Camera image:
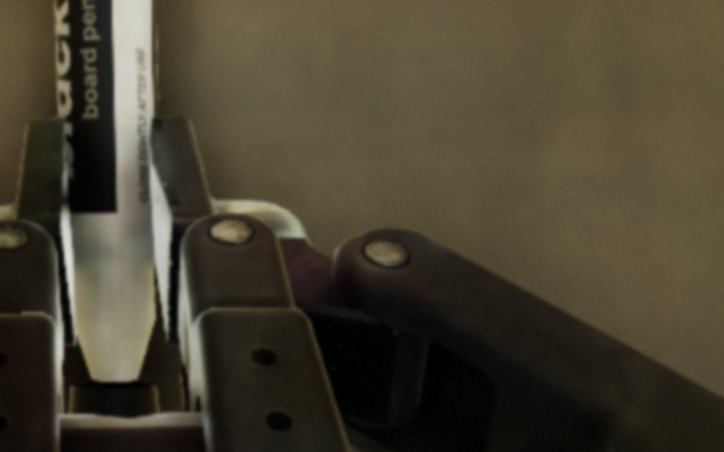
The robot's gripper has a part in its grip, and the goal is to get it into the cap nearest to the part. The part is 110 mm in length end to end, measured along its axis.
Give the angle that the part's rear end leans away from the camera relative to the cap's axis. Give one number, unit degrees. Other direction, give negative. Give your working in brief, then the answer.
If it were straight, the part would be seen about 86° from end-on
It's seen about 78° from end-on
Its rear end leans 86 - 78 = 8° toward the camera, so its leading end points away from the camera
=> -8
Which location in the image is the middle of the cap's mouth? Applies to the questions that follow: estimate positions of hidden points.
[113, 387]
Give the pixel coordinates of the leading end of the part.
[114, 377]
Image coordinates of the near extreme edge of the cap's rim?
[113, 390]
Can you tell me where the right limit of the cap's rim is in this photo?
[155, 387]
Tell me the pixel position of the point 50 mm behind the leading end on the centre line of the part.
[107, 88]
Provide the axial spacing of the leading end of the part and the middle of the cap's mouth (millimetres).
1.9 mm
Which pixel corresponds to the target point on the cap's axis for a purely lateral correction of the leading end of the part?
[113, 376]
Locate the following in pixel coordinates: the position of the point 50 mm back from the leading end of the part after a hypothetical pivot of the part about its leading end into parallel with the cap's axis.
[109, 94]
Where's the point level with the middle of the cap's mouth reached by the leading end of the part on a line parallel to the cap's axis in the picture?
[114, 388]
